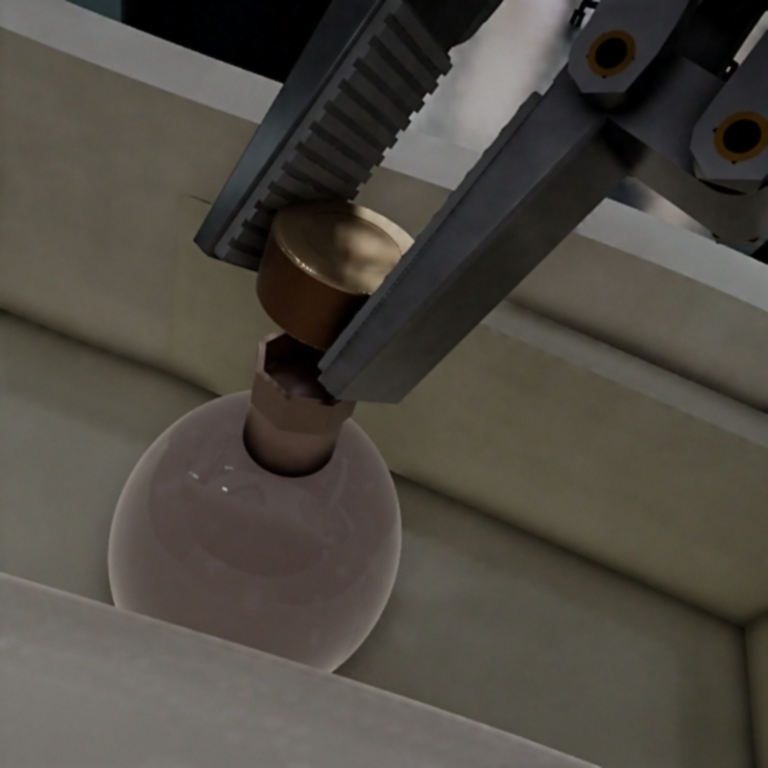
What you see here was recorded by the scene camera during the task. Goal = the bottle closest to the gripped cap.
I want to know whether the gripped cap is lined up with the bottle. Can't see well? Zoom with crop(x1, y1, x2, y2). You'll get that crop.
crop(170, 230, 430, 490)
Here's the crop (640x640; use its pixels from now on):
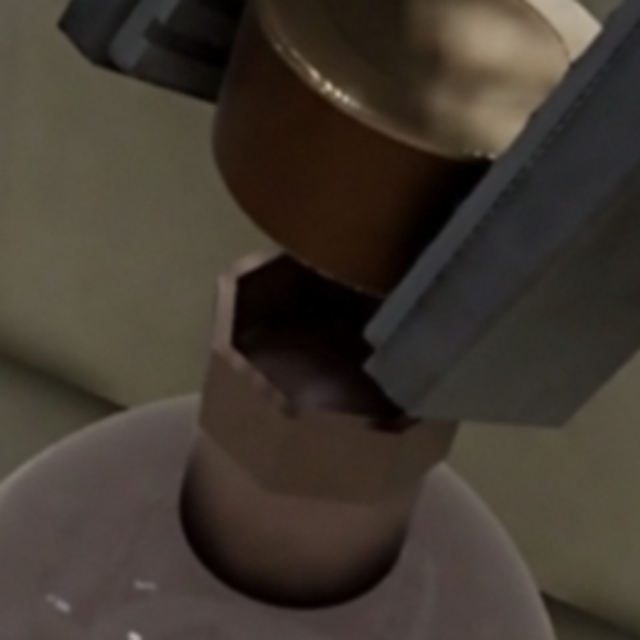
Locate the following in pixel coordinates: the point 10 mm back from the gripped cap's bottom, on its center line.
(433, 79)
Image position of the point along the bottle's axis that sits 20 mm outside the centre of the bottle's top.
(397, 153)
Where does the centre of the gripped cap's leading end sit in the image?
(393, 181)
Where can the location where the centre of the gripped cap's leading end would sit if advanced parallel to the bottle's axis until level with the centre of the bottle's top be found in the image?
(349, 334)
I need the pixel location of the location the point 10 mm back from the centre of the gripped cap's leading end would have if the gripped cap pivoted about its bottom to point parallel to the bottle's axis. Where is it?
(422, 82)
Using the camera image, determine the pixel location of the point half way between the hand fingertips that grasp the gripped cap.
(336, 198)
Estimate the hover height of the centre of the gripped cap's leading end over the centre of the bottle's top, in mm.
18
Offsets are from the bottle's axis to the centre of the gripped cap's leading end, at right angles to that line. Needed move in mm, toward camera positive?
-1 mm
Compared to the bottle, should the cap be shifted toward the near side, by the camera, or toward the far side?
Toward the far side, 1 mm.
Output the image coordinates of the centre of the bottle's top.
(347, 328)
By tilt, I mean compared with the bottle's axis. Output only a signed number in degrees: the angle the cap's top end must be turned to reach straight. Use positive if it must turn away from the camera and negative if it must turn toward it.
-5
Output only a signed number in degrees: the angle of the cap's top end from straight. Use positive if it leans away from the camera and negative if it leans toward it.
5
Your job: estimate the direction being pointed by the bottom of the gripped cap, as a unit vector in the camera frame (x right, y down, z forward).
[-0.34, 0.69, 0.64]
